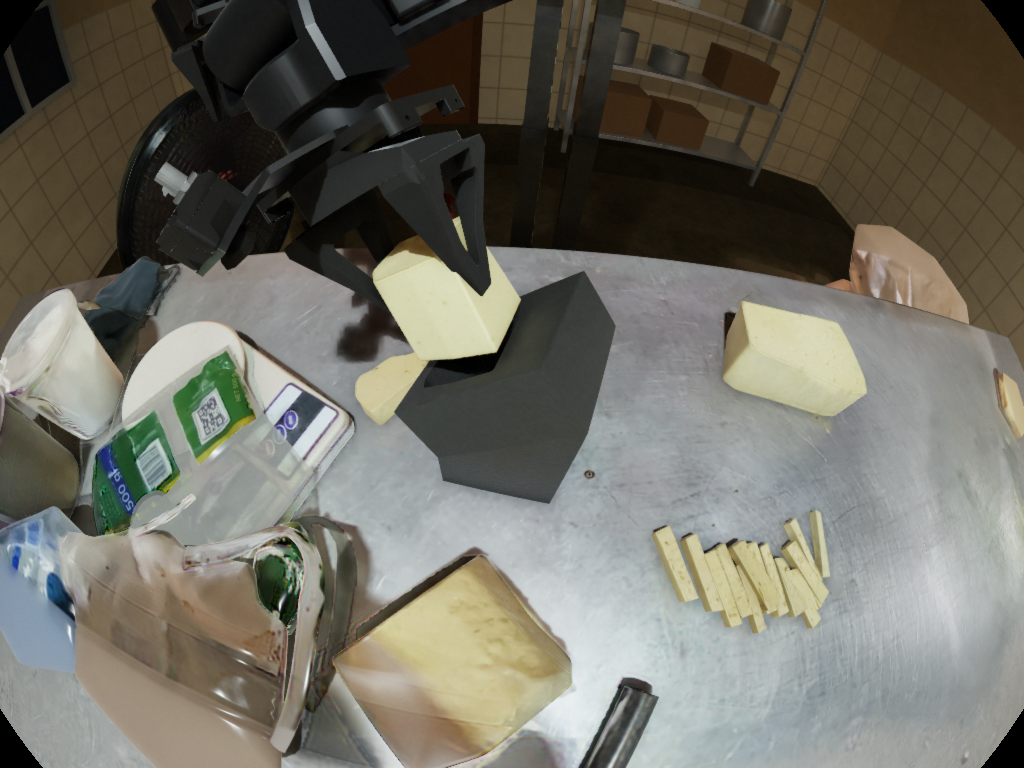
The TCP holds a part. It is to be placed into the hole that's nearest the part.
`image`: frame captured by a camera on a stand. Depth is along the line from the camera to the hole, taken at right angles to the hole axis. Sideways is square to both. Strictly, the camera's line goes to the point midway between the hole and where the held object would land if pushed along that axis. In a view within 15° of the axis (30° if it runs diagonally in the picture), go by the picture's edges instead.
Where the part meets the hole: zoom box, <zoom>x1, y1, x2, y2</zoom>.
<zoom>340, 200, 570, 430</zoom>
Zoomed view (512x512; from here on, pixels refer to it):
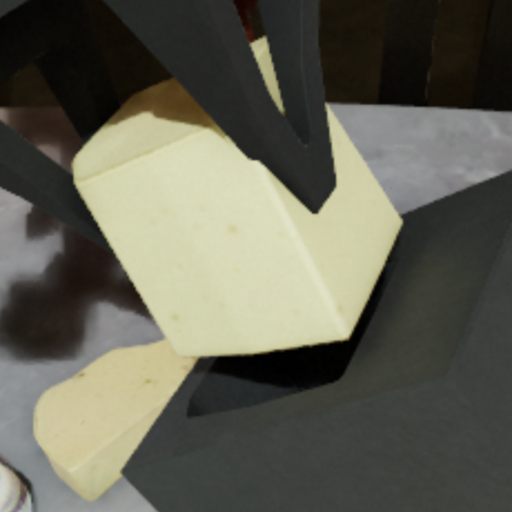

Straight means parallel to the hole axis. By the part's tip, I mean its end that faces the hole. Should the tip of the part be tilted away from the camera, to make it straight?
No

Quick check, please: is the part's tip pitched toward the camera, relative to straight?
No

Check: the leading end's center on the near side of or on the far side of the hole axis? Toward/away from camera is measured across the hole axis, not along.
Far side

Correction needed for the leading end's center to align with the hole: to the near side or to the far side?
Near side

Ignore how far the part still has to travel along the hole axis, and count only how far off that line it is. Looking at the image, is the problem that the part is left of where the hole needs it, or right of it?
It's right of it.

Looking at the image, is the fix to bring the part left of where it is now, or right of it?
The fix is to bring it left.

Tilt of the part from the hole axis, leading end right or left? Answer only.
Left

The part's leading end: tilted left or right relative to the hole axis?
Left
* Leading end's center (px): (282, 297)
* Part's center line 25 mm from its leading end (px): (236, 220)
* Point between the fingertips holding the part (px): (228, 228)
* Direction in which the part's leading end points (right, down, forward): [0.42, 0.72, 0.55]
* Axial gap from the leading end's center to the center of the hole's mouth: 9 mm
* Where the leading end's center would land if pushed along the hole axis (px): (303, 324)
